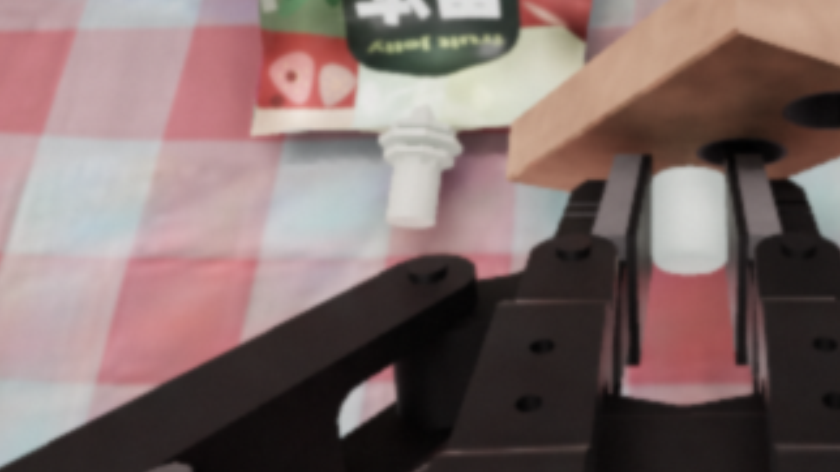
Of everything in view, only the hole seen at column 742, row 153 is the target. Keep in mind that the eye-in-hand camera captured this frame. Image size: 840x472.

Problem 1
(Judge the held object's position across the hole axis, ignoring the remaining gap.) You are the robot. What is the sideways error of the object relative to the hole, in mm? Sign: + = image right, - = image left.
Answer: -10.0 mm

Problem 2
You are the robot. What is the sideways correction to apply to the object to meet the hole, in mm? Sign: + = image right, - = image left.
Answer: +10.0 mm

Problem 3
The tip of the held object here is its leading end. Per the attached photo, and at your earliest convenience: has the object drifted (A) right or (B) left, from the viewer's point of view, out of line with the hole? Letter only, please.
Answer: B

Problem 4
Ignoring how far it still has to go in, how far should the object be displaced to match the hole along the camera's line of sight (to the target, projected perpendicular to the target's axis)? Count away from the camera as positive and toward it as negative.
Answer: +2.4 mm

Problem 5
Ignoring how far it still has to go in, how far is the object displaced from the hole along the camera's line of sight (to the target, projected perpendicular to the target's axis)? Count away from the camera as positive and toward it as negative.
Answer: -2.4 mm

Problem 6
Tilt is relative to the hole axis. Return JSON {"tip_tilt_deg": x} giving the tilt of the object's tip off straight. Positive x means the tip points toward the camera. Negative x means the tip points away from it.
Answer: {"tip_tilt_deg": -6.3}
